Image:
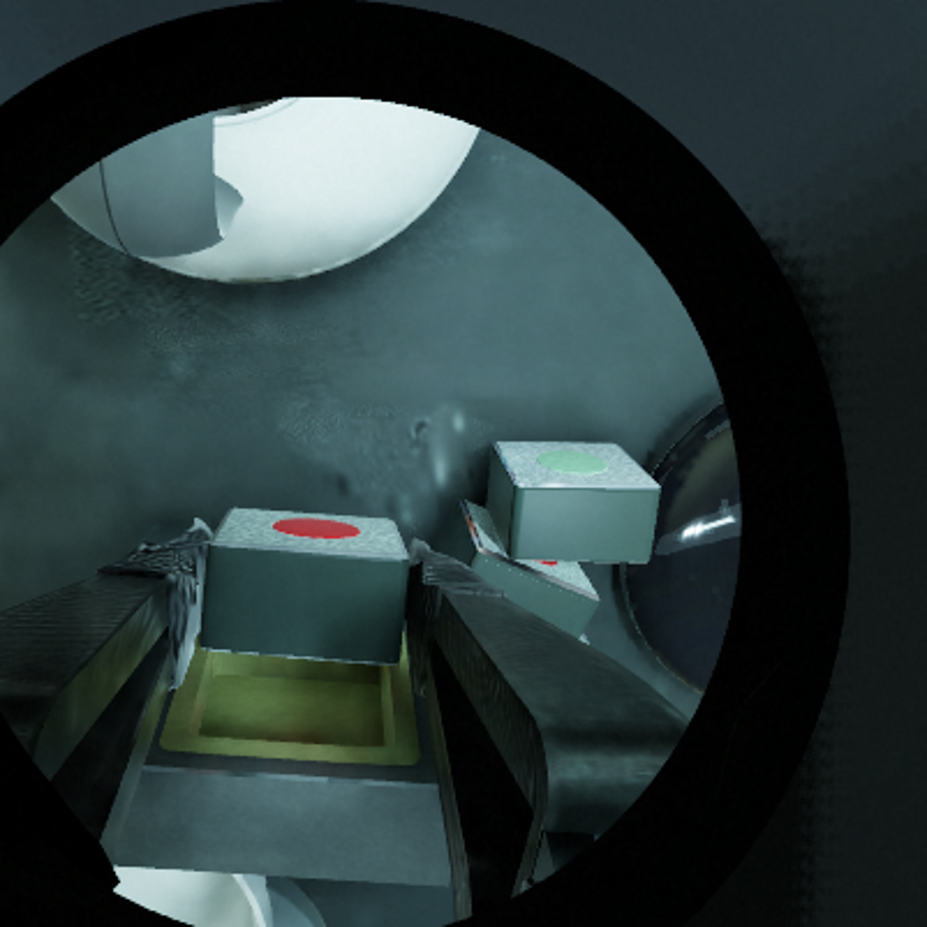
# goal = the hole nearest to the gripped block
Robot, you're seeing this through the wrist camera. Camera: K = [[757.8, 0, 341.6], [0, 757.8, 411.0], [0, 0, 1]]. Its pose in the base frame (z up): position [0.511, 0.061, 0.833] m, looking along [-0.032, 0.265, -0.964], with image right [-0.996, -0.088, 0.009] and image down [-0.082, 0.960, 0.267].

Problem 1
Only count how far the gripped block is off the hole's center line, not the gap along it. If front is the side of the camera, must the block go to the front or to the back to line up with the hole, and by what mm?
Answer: To the back, 2 mm.
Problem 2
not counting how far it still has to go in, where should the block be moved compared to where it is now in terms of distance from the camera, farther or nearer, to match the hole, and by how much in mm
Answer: farther, 2 mm
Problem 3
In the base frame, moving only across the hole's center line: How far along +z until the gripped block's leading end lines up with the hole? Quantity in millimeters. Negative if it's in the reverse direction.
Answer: -2
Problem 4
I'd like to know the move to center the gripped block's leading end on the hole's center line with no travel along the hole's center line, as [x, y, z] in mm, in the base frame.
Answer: [0.1, 0.0, -1.7]
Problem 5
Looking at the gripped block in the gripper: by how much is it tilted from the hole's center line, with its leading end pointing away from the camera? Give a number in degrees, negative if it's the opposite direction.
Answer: -15
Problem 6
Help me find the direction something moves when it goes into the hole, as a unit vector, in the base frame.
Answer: [0.00, 1.00, 0.00]
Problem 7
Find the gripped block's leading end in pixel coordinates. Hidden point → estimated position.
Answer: (302, 632)
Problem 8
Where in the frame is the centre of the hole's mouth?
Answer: (297, 680)
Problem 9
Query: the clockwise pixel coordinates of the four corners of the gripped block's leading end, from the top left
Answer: (221, 601), (385, 614), (404, 671), (196, 653)
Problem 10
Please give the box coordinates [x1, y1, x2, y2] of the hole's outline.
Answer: [185, 624, 399, 749]
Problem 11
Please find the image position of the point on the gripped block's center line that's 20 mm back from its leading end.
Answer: (311, 536)
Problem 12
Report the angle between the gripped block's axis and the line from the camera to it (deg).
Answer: 73°
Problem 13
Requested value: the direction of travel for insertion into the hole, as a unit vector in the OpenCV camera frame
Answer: [-0.09, 0.96, 0.27]
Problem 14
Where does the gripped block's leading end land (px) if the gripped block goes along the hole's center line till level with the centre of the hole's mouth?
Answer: (298, 684)
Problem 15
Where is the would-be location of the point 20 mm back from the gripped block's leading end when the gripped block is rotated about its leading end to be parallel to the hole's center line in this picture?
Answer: (309, 543)
